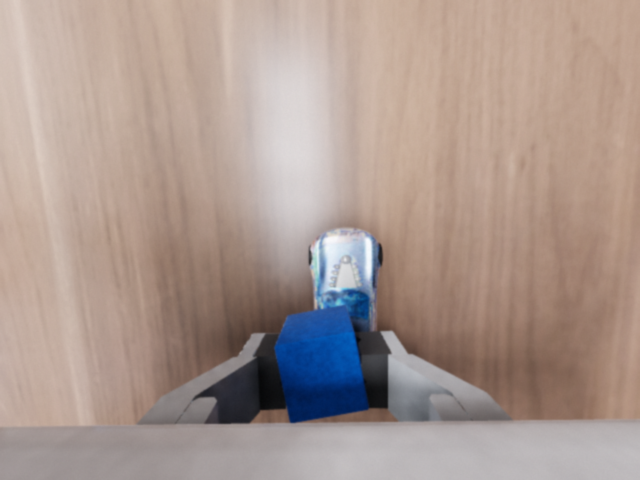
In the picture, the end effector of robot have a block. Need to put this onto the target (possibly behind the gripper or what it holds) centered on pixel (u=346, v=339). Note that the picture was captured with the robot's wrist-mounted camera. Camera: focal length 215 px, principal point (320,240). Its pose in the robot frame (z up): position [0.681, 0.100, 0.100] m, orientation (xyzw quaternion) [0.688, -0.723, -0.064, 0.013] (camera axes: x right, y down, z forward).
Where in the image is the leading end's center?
(322,338)
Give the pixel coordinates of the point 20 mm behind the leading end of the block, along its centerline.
(321,368)
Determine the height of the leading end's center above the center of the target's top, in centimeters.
0.22 cm
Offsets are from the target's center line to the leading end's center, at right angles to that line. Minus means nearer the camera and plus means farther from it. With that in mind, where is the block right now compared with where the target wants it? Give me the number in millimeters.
-1.6 mm
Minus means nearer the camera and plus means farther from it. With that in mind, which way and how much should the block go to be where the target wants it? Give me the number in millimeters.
+1.6 mm
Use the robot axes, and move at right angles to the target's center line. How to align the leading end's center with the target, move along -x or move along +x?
-x
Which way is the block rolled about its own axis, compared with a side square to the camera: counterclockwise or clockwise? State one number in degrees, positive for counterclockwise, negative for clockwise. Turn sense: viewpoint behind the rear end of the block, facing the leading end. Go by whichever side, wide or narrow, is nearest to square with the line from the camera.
11.2
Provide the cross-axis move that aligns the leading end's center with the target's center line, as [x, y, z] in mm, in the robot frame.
[-2.1, -10.3, 0.0]
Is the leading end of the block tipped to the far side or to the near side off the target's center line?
far side
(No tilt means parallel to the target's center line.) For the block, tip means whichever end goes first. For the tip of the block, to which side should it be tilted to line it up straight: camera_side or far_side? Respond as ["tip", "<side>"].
["tip", "camera_side"]
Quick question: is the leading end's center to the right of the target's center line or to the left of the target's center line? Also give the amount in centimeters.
left, 1.04 cm
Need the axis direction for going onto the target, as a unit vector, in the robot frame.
[0.00, 0.00, -1.00]
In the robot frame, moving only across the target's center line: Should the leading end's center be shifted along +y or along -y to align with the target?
-y
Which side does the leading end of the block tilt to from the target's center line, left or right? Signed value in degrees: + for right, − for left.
-3.3
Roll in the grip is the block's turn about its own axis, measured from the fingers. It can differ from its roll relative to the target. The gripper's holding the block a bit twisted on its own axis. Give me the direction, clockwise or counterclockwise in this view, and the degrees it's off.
Counterclockwise, 9.7°
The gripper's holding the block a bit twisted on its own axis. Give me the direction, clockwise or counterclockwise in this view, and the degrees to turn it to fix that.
Clockwise, 9.7°
